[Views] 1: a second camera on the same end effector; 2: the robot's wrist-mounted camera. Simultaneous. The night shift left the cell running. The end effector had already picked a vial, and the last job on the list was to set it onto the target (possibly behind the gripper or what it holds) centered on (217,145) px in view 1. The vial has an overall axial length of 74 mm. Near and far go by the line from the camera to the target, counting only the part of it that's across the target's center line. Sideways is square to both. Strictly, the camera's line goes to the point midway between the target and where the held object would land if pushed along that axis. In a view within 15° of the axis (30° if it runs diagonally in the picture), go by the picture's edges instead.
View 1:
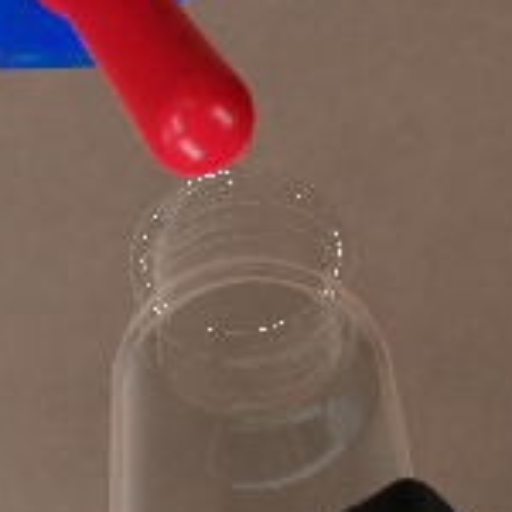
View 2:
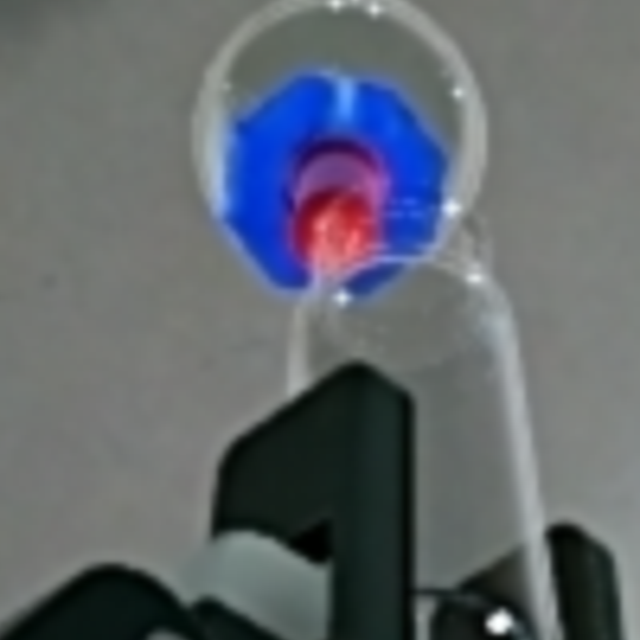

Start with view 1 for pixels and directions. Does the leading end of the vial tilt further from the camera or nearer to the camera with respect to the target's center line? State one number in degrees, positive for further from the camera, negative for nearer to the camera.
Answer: +12
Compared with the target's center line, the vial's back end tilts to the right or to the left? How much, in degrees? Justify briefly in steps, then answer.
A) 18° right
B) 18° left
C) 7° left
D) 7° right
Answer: Leading end at (240, 254)
30 mm back along its center line: (260, 471)
If it were straight, that would be at (378, 461)
The difference has a component of 102.5 px to the left
At about 11.29 px/mm, that's 102.5 / 11.29 = 9.1 mm
Its back end leans asin(9.1 / 30) = 18° that way, so its leading end points to the right
Final answer: B
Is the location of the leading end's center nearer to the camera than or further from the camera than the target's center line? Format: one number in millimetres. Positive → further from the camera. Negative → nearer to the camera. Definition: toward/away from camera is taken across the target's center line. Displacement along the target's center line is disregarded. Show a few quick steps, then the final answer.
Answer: View 1: leading end at (240, 254), target at (217, 145)
View 2: leading end at (400, 249), target at (333, 240)
Let g be the gap along the axis, d the offset away from view 1's camera, and s the offset to the right in view 1
s ≈ -4.4 mm
In view 1 it looks 10.5 mm out along the axis: 0.69 g + 0.73 d + 0.01 s = 10.5
In view 2 it looks 0.5 mm out along the axis: 0.22 g - 0.59 d - 0.77 s = 0.5
Solving: g = 7.2 mm, d = 7.6 mm
Final answer: +7.6
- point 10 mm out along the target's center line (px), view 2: (332, 257)
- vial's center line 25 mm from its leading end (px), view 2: (405, 369)
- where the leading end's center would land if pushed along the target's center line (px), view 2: (398, 237)
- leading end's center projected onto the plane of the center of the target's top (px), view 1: (212, 212)
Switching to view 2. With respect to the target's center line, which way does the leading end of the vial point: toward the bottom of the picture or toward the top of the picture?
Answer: up
